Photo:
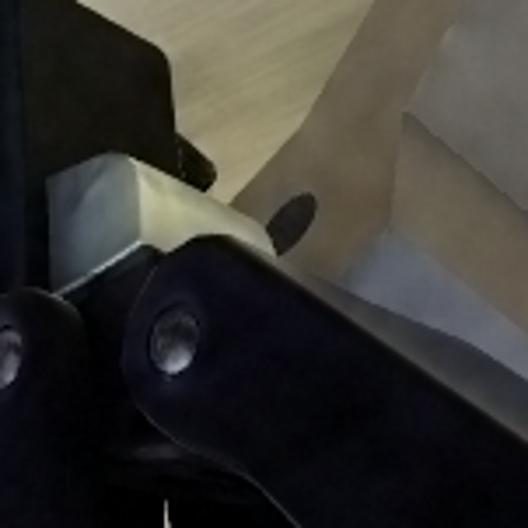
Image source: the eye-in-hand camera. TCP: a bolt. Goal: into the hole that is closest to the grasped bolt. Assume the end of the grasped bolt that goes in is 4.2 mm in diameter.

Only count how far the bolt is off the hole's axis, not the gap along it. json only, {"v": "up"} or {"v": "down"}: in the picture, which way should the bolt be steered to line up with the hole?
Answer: {"v": "up"}
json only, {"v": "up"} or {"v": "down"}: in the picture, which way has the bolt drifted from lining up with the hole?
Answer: {"v": "down"}
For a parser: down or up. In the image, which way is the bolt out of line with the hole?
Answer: down
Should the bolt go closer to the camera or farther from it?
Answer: Farther
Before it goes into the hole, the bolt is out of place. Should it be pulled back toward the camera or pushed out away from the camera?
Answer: Pushed out
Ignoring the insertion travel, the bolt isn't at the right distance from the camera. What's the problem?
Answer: It's too close to the camera.
